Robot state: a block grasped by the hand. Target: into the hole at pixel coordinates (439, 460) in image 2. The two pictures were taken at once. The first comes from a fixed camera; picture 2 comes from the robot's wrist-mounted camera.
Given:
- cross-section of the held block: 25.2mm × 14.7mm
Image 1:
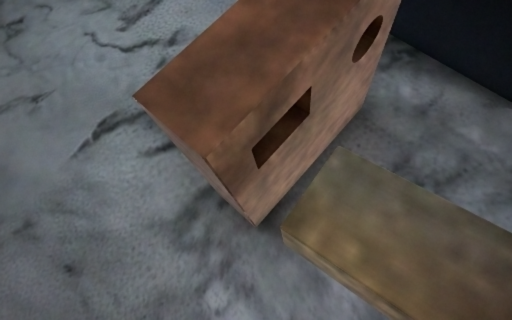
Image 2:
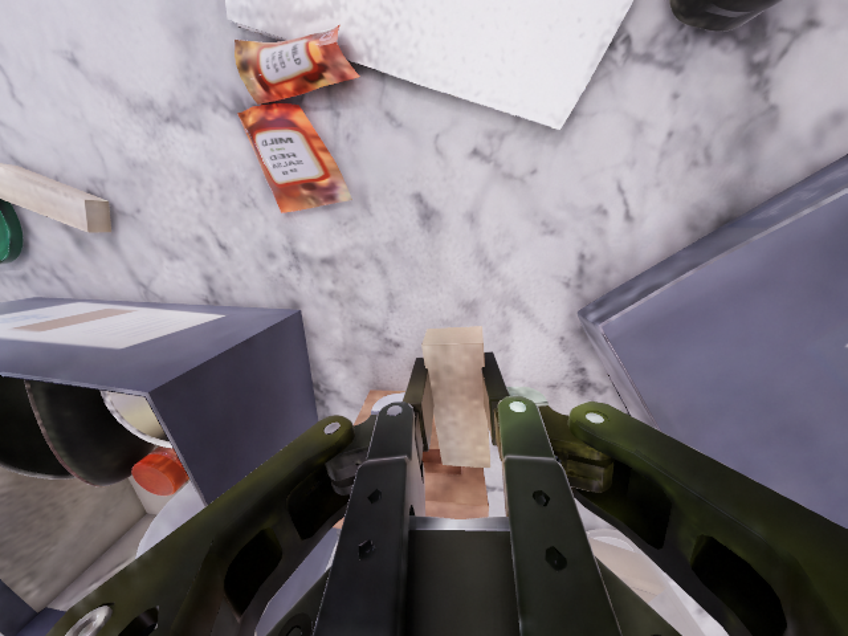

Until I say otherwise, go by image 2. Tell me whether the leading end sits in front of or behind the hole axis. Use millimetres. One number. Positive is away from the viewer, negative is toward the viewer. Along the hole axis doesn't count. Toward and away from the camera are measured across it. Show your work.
Image 2: leading end at (466, 454), hole at (439, 460)
Image 1: leading end at (310, 195), hole at (283, 129)
Let g be the gap along the axis, d the offset away from image 2's camera, and s the offset to the right in image 2
s ≈ 15.7 mm
In image 2 it looks 3.2 mm out along the axis: 0.65 g + 0.75 d - 0.05 s = 3.2
In image 1 it looks 15.2 mm out along the axis: 0.95 g + 0.3 d - 0.12 s = 15.2
Solving: g = 22.4 mm, d = -14.1 mm
Answer: -14.1
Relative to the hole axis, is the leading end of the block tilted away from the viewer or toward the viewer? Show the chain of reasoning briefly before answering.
If it were straight, the block would be seen about 42° from end-on
It's seen about 37° from end-on
Its tail end leans 42 - 37 = 5° toward the viewer, so its leading end points away from the viewer
Answer: Away
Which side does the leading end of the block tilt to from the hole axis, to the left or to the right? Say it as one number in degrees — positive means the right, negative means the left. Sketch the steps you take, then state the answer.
Leading end at (466, 454)
50 mm back along its center line: (458, 382)
If it were straight, that would be at (469, 375)
The difference has a component of 11.2 px to the left
At about 2.12 px/mm, that's 11.2 / 2.12 = 5.3 mm
Its tail end leans asin(5.3 / 50) = 6° that way, so its leading end points to the right
Answer: +6
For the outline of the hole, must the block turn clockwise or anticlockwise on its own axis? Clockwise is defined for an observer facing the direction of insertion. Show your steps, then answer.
Across its leading end, its midline runs from (443, 453) to (490, 455)
Matched to the hole, that would run from (443, 454) to (489, 453)
So it's rolled about 5° clockwise
Answer: Anticlockwise
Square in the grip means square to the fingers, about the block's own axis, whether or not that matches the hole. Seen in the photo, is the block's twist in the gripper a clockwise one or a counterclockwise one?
It's a clockwise twist.
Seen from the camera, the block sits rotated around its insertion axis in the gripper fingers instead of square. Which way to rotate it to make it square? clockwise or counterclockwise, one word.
counterclockwise
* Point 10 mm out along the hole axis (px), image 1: (307, 147)
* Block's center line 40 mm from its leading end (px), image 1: (481, 299)
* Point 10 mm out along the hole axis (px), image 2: (439, 448)
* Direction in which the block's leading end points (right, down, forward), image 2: [0.15, 0.90, 0.41]
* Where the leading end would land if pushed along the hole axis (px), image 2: (465, 484)
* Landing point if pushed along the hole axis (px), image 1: (245, 144)
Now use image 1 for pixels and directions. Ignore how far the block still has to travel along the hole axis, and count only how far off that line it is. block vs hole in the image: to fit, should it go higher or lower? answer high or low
high
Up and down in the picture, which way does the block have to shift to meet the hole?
Up
